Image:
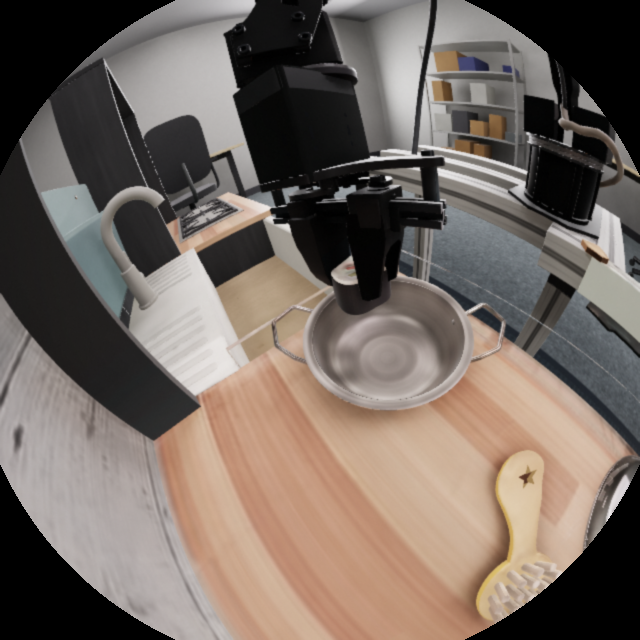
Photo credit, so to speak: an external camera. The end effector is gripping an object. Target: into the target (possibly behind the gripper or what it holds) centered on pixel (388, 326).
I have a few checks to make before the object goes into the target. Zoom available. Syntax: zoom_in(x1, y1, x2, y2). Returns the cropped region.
zoom_in(190, 140, 550, 500)
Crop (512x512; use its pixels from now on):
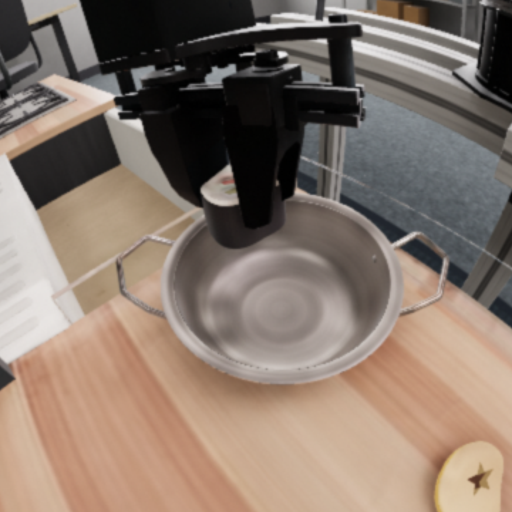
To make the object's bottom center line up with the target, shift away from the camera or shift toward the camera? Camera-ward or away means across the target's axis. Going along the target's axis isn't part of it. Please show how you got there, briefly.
Bottom at (247, 224), target at (282, 265)
Gap along the axis ≈ 3.3 mm
Pushed straight in, it lands at (247, 230)
Its miss has a component of 37.2 px away from the camera
Scale that way ≈ 1.76 px/mm
Offset = 37.2 / 1.76 = 21.1 mm
Answer: Toward
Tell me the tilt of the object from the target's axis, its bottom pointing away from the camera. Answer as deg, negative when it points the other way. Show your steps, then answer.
If it were straight, the object would be seen about 49° from end-on
It's seen about 56° from end-on
Its top leans 56 - 49 = 7° away from the camera, so its bottom points toward the camera
Answer: -7
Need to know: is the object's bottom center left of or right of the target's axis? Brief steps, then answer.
Bottom at (247, 224), target at (282, 265)
Gap along the axis ≈ 3.3 mm
Pushed straight in, it lands at (247, 230)
Its miss has a component of 32.7 px left
Scale that way ≈ 2.46 px/mm
Offset = 32.7 / 2.46 = 13.3 mm
Answer: Left
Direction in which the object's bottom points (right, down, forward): [0.23, 0.76, 0.60]
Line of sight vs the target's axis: 42°
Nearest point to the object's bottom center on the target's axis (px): (282, 260)
